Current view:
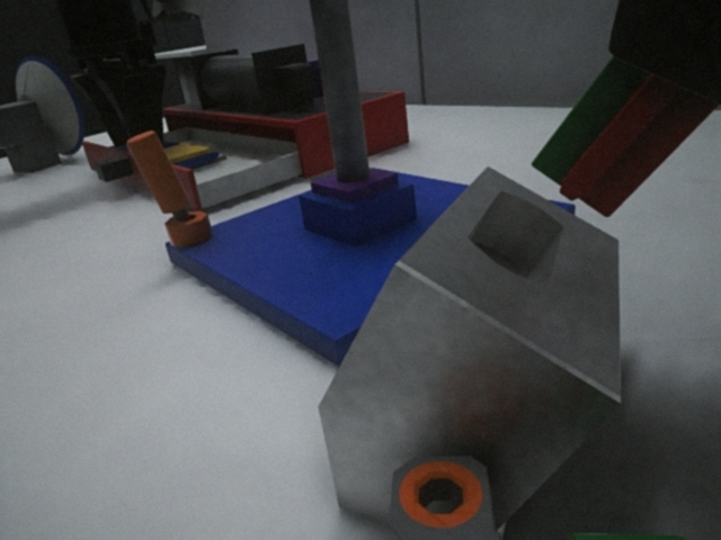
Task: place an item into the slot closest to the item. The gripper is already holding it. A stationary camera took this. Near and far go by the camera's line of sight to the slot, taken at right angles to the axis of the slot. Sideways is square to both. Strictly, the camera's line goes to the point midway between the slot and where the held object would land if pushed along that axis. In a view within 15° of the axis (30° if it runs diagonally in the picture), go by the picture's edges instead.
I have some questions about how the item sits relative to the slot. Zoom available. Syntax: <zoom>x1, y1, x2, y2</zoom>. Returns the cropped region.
<zoom>371, 0, 721, 350</zoom>
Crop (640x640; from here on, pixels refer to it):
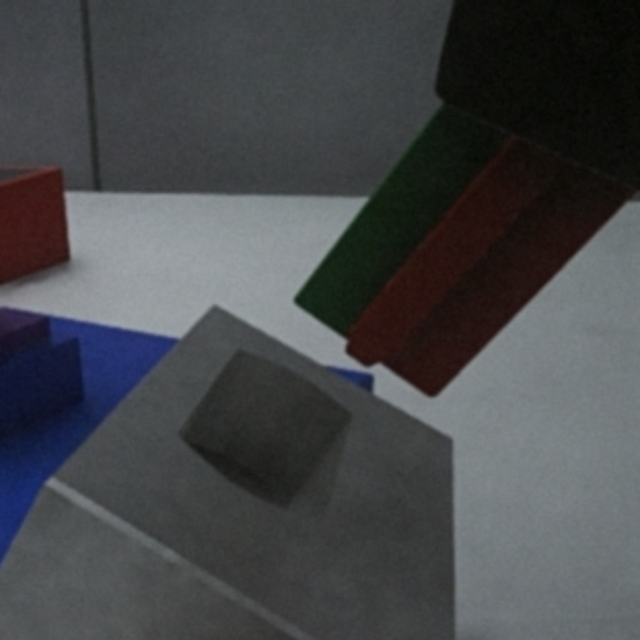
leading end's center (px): (399, 284)
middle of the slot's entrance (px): (275, 423)
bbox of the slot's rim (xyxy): [181, 352, 351, 515]
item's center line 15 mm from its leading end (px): (482, 186)
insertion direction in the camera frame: [-0.38, 0.77, 0.51]
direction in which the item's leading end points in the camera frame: [-0.36, 0.62, 0.70]
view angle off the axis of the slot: 71°
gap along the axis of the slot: 23.1 mm
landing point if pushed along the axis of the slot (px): (299, 431)
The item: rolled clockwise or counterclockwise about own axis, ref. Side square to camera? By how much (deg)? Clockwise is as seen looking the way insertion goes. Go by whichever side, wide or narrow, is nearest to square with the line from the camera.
4° counterclockwise
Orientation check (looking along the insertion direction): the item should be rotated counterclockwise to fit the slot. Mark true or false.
True
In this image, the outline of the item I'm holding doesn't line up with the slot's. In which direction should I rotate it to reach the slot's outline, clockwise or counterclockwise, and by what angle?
Counterclockwise, 2°.
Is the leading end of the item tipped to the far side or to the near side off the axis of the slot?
far side
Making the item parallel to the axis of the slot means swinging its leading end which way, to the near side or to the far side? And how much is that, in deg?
13° to the near side
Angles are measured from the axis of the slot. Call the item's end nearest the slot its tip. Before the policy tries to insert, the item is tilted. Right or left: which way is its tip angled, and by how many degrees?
Left, 6 degrees
